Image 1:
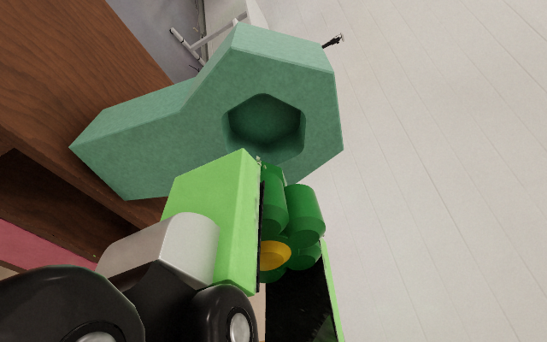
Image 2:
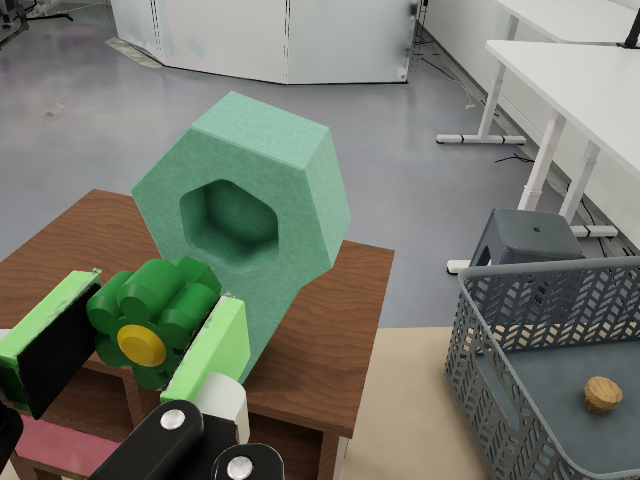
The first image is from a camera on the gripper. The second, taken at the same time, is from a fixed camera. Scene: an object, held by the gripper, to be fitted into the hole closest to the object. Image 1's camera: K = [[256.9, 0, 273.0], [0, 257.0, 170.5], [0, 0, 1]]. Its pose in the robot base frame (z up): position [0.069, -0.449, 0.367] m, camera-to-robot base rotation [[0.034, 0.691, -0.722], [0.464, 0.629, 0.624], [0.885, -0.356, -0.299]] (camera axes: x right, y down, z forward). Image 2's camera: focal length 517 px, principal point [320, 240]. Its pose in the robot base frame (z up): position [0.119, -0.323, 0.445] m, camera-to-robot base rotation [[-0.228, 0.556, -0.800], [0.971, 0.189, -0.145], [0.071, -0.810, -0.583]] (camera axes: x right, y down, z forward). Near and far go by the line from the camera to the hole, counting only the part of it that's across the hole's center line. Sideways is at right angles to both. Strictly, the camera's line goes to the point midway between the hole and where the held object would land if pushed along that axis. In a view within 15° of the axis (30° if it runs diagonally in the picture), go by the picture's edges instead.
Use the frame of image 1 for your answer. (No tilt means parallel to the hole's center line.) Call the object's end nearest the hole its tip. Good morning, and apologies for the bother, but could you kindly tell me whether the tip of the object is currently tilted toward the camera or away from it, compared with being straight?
Away
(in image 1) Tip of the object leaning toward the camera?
No
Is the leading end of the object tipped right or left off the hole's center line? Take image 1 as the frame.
Left
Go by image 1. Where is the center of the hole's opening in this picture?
[264, 135]
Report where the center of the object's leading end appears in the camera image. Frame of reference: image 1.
[259, 182]
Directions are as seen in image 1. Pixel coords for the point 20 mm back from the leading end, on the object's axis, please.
[263, 223]
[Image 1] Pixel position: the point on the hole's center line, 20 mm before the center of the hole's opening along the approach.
[264, 162]
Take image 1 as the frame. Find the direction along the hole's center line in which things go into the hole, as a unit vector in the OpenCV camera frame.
[-0.03, -0.68, 0.73]
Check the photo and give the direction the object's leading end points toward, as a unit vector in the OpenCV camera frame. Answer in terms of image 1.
[-0.10, -0.64, 0.76]
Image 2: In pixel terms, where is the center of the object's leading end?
[192, 283]
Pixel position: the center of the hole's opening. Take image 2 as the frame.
[229, 229]
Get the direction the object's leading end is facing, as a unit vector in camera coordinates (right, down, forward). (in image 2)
[0.24, -0.48, 0.84]
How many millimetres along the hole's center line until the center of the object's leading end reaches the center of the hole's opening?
31 mm
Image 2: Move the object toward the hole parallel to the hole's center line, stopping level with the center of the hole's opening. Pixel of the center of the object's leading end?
[228, 233]
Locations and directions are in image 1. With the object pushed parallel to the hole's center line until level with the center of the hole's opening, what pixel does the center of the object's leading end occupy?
[260, 136]
